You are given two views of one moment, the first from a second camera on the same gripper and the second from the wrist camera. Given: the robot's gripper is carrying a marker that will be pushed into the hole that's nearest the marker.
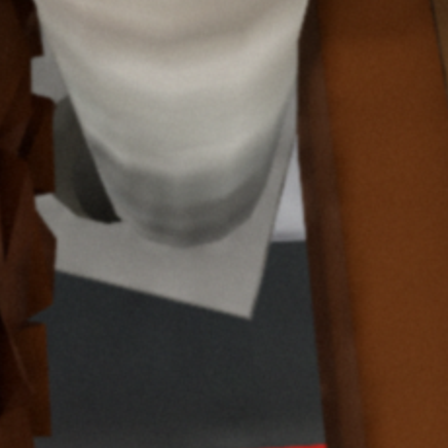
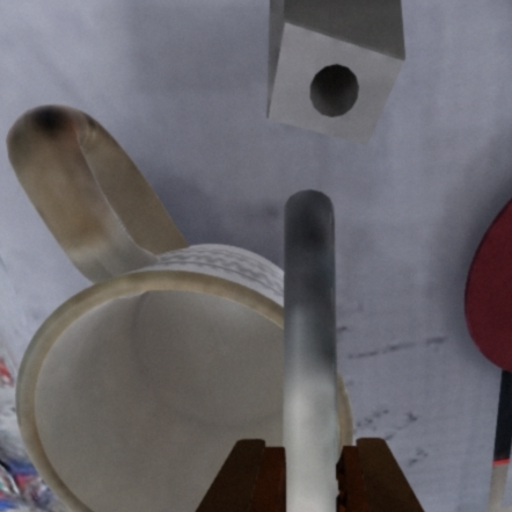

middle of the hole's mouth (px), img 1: (110, 150)
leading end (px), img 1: (185, 166)
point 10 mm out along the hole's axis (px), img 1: (104, 141)
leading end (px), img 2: (309, 206)
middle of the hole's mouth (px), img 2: (334, 92)
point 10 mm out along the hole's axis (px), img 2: (335, 131)
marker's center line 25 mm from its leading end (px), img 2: (309, 338)
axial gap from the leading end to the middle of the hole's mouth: 30 mm
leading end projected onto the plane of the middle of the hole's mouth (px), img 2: (308, 77)
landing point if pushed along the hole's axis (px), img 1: (187, 188)

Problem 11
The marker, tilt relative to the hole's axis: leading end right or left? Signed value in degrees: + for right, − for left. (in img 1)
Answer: 0

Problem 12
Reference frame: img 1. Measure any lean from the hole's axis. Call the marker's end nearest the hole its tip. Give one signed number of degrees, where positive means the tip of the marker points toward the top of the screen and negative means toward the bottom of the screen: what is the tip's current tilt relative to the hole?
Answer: -4

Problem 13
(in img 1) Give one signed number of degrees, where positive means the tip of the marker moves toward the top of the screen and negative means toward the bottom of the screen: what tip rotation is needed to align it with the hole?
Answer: 4

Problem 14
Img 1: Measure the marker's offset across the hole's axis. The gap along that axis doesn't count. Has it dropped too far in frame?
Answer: Yes

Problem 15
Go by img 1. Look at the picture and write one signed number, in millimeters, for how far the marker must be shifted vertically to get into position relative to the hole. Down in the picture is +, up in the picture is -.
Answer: -3 mm

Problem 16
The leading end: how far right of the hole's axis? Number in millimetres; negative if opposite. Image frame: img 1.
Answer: 5

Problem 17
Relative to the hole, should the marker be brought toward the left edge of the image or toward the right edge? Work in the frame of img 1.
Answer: It should be brought toward the left edge.
